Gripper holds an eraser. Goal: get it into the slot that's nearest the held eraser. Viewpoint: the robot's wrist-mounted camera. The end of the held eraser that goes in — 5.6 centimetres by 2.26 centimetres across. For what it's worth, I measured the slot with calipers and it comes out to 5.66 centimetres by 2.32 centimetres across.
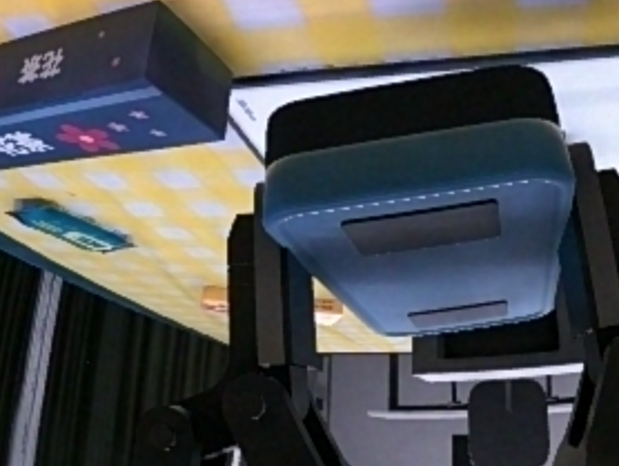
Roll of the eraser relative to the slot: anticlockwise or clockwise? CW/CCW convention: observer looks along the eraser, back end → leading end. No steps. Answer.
anticlockwise
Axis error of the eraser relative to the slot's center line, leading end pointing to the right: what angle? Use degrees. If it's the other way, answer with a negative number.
-5
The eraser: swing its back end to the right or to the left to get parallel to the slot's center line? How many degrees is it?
5° left
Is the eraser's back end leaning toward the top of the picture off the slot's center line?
yes
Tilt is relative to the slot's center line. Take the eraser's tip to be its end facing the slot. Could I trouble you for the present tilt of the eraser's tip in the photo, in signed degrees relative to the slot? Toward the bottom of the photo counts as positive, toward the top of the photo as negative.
+2°
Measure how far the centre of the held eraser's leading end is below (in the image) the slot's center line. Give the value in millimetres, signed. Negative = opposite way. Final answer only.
3
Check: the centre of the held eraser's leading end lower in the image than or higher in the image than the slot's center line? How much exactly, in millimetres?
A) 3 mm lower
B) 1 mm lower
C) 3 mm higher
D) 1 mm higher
A
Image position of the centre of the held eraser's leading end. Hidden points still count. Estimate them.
(461, 297)
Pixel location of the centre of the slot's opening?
(497, 331)
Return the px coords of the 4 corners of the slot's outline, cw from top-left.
(436, 311), (556, 301), (559, 351), (436, 359)
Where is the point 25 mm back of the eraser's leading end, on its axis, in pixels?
(454, 276)
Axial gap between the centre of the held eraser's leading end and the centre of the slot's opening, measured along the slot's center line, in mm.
Can't tell exactly when looking along the axis: about 66 to 97 mm. A look from the side would help.
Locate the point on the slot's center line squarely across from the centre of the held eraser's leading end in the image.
(464, 288)
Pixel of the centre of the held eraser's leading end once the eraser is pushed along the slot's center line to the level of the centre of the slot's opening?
(495, 337)
